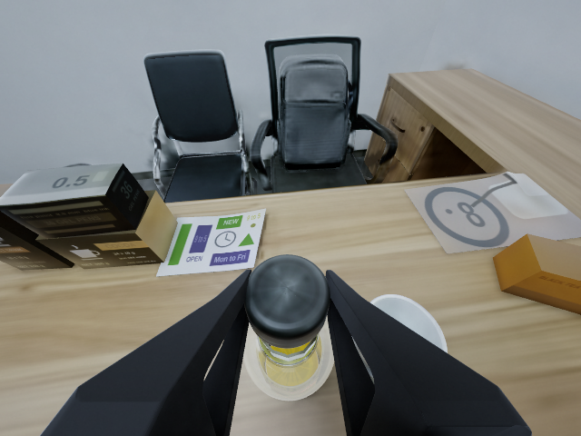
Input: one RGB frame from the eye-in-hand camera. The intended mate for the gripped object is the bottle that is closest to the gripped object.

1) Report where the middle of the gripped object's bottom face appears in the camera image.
[287, 303]
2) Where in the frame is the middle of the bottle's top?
[288, 321]
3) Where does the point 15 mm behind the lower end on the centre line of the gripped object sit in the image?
[287, 290]
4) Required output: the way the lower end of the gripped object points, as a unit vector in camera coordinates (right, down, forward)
[0.00, 0.71, 0.71]
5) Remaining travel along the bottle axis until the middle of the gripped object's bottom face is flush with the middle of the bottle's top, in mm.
Can't tell exactly when looking along the axis: about 17 to 32 mm. A side view would help.
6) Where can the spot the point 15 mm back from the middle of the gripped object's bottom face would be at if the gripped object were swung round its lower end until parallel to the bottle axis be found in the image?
[286, 293]
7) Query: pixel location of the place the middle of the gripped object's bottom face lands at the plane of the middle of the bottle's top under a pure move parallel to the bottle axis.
[288, 314]
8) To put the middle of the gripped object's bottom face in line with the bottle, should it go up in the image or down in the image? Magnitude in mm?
Down, 3.8 mm
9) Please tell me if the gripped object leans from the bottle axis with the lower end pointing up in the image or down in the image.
Down
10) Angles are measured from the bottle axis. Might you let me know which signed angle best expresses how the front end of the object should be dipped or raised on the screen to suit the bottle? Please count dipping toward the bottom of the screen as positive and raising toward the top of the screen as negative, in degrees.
-5°
